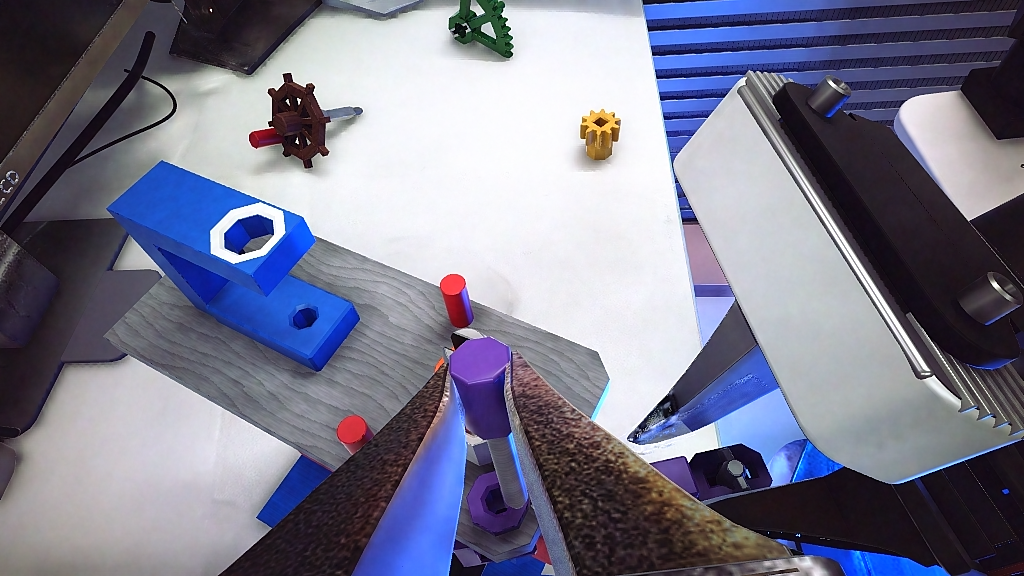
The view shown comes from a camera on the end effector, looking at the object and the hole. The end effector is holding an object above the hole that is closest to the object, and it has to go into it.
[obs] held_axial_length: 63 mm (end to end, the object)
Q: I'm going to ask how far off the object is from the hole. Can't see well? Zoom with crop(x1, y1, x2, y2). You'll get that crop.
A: crop(470, 430, 610, 570)
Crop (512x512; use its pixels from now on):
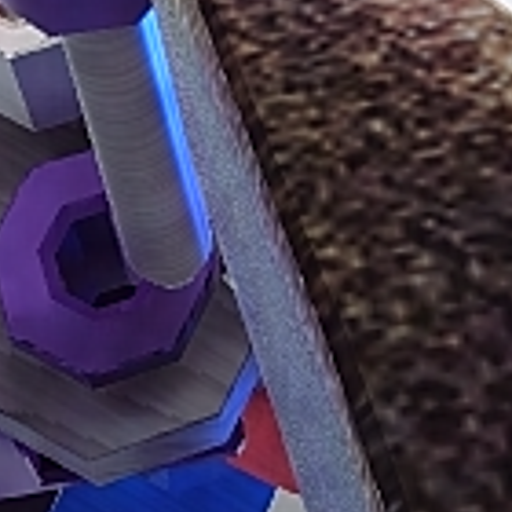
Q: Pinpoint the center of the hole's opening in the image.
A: (101, 255)
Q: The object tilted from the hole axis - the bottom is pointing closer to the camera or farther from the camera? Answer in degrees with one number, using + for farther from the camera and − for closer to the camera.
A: -14
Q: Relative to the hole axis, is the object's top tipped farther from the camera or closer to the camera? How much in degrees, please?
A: farther, 14°
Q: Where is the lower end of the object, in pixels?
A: (174, 265)
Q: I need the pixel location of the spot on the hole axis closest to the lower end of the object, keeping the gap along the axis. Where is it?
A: (92, 230)
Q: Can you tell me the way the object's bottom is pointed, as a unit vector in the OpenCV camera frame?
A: [0.14, 0.74, 0.66]
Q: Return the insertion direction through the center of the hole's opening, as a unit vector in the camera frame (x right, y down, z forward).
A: [0.08, 0.57, 0.82]
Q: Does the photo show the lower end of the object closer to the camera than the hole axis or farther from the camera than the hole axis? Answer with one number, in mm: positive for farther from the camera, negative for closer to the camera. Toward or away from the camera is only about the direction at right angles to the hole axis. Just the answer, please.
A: -5
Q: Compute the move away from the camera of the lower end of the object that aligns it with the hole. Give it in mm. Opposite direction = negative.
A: 5
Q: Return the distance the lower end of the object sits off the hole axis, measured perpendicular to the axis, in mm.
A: 7 mm
